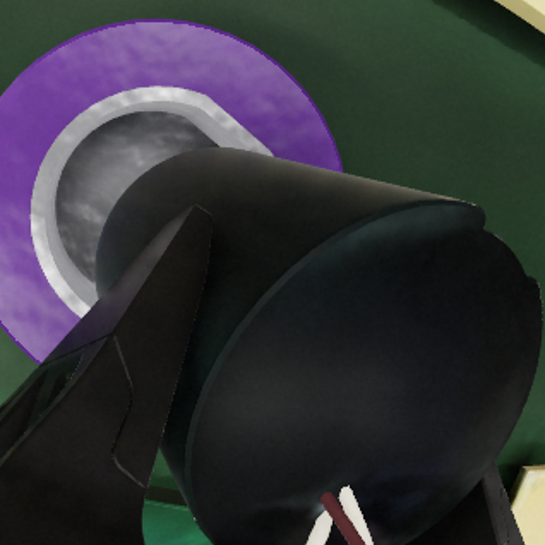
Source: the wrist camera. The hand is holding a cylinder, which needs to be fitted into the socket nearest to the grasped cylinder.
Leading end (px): [211, 263]
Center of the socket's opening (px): [162, 218]
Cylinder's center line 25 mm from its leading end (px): [239, 287]
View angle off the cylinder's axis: 25°
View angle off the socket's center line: 9°
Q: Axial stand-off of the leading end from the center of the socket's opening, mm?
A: Hard to tell from nearly end-on: roughly 5 to 24 mm. A look from the side would settle it.
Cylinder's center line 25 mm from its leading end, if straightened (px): [229, 280]
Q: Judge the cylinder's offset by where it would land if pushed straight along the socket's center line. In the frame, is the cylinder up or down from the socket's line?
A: It's down from the line in the frame.
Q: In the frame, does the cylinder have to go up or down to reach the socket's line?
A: It has to go up in the frame.
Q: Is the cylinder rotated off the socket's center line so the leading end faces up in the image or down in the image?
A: Up
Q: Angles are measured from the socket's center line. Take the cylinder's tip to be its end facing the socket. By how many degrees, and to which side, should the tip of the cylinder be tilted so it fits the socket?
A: 7° to the right
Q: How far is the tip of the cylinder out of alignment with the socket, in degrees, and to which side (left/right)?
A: 7 degrees, left
